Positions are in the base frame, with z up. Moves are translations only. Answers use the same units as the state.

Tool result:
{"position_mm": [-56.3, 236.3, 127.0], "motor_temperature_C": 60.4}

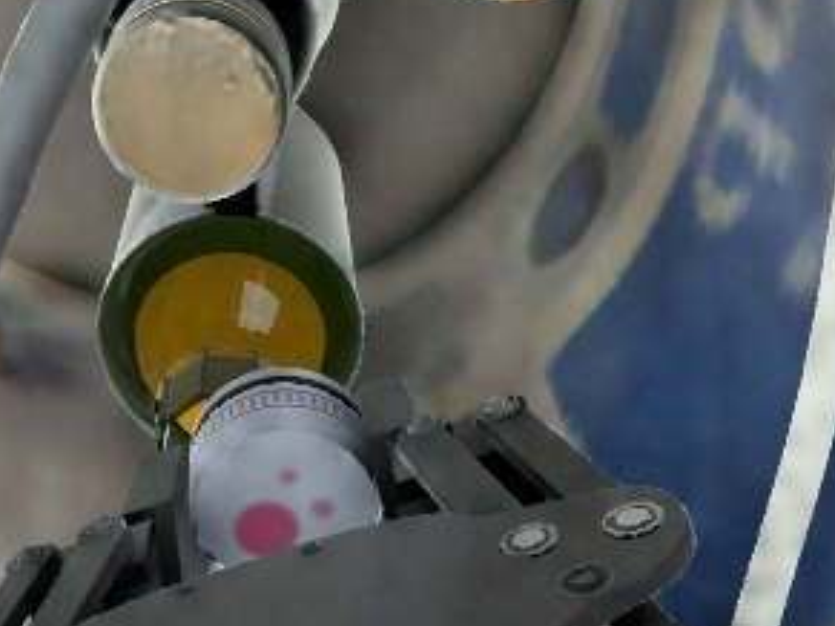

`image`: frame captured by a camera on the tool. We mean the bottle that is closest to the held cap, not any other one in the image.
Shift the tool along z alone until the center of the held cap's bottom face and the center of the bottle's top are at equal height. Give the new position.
[-56.3, 236.3, 123.0]
